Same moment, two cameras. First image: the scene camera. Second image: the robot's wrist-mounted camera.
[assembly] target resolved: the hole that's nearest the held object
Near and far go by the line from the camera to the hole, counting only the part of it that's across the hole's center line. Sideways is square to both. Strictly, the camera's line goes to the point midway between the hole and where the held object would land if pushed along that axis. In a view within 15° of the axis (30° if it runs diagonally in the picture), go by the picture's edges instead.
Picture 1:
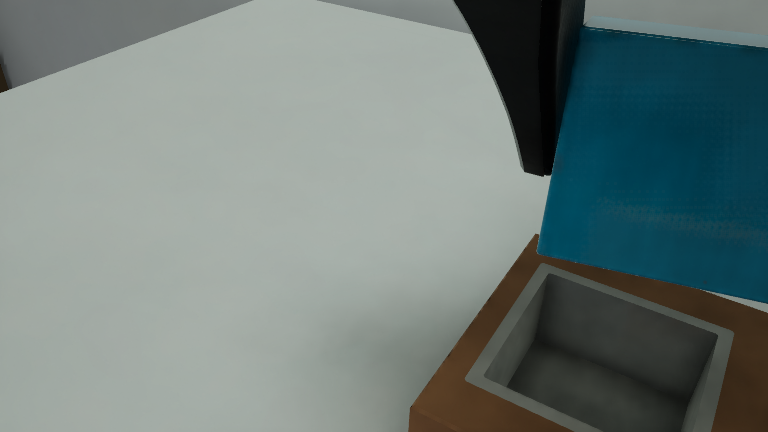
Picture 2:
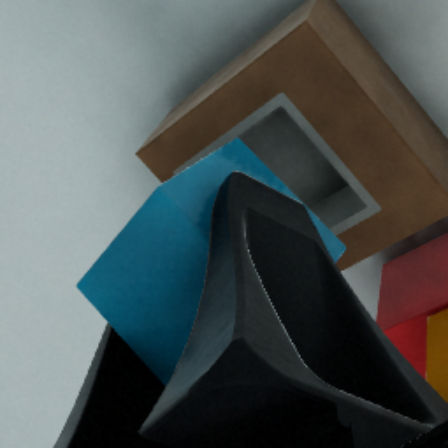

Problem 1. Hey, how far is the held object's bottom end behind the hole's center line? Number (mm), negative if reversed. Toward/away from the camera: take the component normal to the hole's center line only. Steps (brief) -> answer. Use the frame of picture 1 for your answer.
Picture 1: leading end at (648, 240), hole at (605, 354)
Picture 2: leading end at (247, 235), hole at (273, 190)
Let g be the gap along the axis, d the offset away from picture 1's camera, and s the offset to the right in picture 1
s ≈ 1.3 mm
In picture 1 it looks 23.8 mm out along the axis: 0.73 g + 0.69 d = 23.8
In picture 2 it looks -2.0 mm across the axis (right is positive): -0.9 d + 0.44 s = -2.0
Solving: g = 29.9 mm, d = 2.9 mm
Answer: 2.9
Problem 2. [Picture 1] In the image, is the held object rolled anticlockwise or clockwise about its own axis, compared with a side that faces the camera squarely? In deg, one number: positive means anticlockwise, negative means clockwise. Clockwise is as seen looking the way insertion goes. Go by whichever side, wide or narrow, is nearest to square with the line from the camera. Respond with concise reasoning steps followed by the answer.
Across its leading end, its midline runs from (546, 219) to (758, 262)
Square to the camera, that would run from (548, 216) to (760, 266)
So it's rolled about 6° anticlockwise
Answer: 6
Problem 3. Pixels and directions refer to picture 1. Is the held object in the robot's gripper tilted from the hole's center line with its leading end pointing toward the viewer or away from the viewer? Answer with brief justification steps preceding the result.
If it were straight, the held object would be seen about 57° from end-on
It's seen about 71° from end-on
Its rear end leans 71 - 57 = 14° away from the viewer, so its leading end points toward the viewer
Answer: toward
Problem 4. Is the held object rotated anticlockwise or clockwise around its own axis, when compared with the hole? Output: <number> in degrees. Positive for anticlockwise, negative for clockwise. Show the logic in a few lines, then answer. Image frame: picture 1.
Across its leading end, its midline runs from (546, 219) to (758, 262)
Matched to the hole, that would run from (550, 214) to (760, 269)
So it's rolled about 12° anticlockwise
Answer: 12
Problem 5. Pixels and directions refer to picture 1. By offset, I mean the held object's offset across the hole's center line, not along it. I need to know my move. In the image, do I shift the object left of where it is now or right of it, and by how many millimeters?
Left of it, 1.3 mm
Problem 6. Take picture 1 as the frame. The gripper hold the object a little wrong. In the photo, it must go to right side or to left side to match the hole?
Left side
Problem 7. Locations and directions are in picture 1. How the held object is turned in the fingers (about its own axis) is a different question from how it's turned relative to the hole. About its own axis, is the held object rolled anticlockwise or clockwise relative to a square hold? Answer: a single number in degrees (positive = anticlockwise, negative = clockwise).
1
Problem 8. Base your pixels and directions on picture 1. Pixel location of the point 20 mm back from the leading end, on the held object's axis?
(674, 140)
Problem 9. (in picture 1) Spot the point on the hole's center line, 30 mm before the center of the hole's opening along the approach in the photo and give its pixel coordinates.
(638, 246)
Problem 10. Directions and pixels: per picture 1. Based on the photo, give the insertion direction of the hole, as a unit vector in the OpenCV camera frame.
[-0.02, 0.82, 0.57]
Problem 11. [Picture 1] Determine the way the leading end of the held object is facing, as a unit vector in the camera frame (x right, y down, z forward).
[-0.09, 0.93, 0.36]
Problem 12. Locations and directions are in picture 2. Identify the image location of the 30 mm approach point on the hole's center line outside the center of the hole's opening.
(251, 244)
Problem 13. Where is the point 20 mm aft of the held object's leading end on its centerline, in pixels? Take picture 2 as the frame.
(212, 267)
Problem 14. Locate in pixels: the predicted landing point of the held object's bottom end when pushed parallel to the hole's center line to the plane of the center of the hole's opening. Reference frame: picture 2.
(269, 181)
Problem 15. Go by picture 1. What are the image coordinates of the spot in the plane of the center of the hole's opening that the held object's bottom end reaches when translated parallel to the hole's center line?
(614, 348)
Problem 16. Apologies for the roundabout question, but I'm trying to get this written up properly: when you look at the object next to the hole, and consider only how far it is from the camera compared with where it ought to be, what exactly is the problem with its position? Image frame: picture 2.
It's too close to the camera
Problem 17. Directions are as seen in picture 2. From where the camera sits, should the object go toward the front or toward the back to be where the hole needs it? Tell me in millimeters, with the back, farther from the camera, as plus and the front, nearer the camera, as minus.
+2.4 mm
